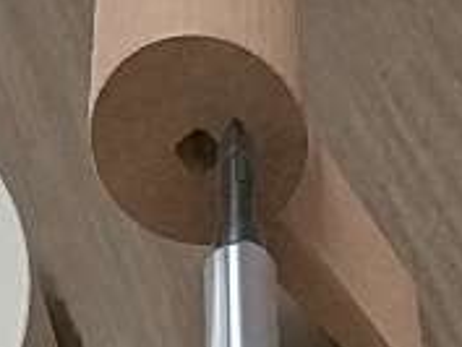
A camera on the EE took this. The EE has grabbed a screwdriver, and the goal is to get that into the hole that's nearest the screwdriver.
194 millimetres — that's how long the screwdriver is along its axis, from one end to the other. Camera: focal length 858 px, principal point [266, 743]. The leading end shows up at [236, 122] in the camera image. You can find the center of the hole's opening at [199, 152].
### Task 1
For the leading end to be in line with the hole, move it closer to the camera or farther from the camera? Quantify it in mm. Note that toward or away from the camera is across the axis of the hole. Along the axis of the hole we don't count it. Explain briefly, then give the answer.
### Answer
Leading end at [236, 122], hole at [199, 152]
Gap along the axis ≈ 1.2 mm
Pushed straight in, it lands at [236, 115]
Its miss has a component of 38.3 px closer to the camera
Scale that way ≈ 7.97 px/mm
Offset = 38.3 / 7.97 = 4.8 mm
Answer: farther, 4.8 mm

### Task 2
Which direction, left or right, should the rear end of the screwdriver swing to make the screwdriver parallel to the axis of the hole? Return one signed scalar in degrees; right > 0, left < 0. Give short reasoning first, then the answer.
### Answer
Leading end at [236, 122]
20 mm back along its center line: [239, 271]
If it were straight, that would be at [238, 248]
The difference has a component of 2.1 px right
At about 8.65 px/mm, that's 2.1 / 8.65 = 0.2 mm
Its rear end leans asin(0.2 / 20) = 1° that way, so its leading end points left
Answer: -1

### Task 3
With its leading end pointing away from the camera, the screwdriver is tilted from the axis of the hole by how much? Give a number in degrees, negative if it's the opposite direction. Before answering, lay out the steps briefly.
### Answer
If it were straight, the screwdriver would be seen about 36° from end-on
It's seen about 45° from end-on
Its rear end leans 45 - 36 = 9° farther from the camera, so its leading end points closer to the camera
Answer: -9
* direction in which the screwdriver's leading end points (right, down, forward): [-0.03, -0.99, 0.15]
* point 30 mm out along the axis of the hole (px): [198, 341]
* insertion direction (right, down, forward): [-0.02, -0.95, 0.32]
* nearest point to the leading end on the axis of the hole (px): [199, 159]
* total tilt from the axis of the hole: 10°
